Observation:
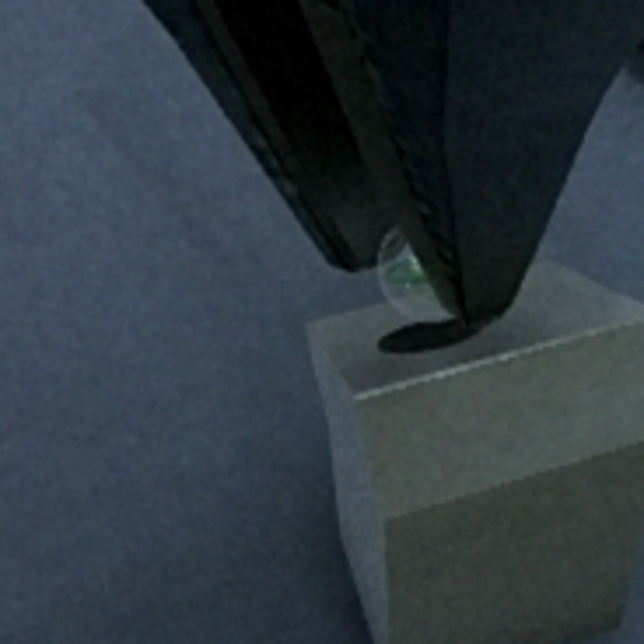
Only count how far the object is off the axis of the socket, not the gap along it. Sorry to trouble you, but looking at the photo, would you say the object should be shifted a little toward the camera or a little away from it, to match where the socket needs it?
away

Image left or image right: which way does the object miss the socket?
Image right
